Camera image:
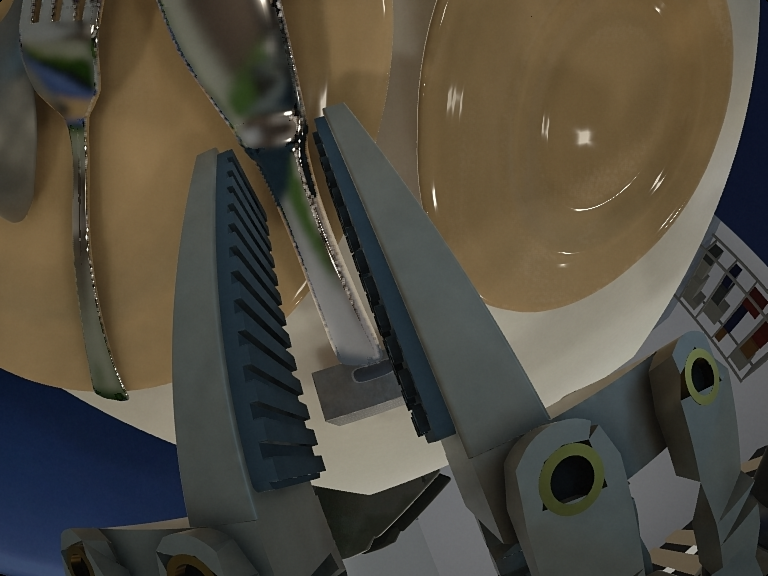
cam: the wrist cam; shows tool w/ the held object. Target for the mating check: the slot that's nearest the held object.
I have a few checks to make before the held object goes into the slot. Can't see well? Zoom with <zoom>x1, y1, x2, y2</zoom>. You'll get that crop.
<zoom>260, 270, 420, 430</zoom>
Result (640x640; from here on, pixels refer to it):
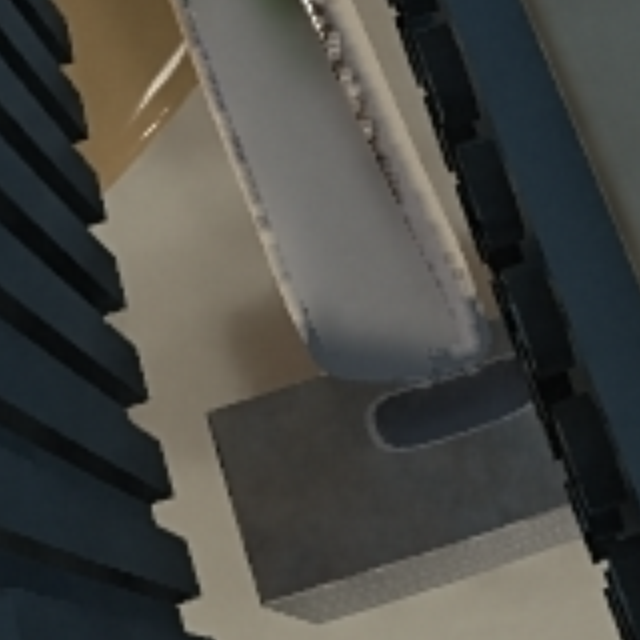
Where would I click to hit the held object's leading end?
(411, 368)
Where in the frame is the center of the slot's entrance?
(456, 404)
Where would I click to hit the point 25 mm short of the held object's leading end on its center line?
(372, 276)
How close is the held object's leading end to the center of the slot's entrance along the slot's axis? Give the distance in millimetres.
Unclear when looking along the axis: about 2 to 20 mm. A side view would help.
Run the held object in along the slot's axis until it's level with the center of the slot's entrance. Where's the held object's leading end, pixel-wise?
(424, 401)
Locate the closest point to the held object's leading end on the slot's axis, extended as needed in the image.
(446, 371)
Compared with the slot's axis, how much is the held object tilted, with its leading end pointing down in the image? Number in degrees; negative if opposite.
7
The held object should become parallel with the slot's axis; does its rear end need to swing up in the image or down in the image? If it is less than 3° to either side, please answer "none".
Down
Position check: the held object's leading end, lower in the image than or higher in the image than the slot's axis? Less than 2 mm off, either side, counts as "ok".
ok
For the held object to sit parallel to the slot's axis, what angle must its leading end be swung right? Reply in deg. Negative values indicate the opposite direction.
-3
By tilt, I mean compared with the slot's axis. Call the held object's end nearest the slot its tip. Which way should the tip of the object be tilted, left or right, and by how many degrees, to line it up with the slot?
Left, 3 degrees
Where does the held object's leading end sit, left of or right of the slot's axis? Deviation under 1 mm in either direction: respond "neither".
Left
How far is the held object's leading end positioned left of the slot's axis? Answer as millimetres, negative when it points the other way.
3.9
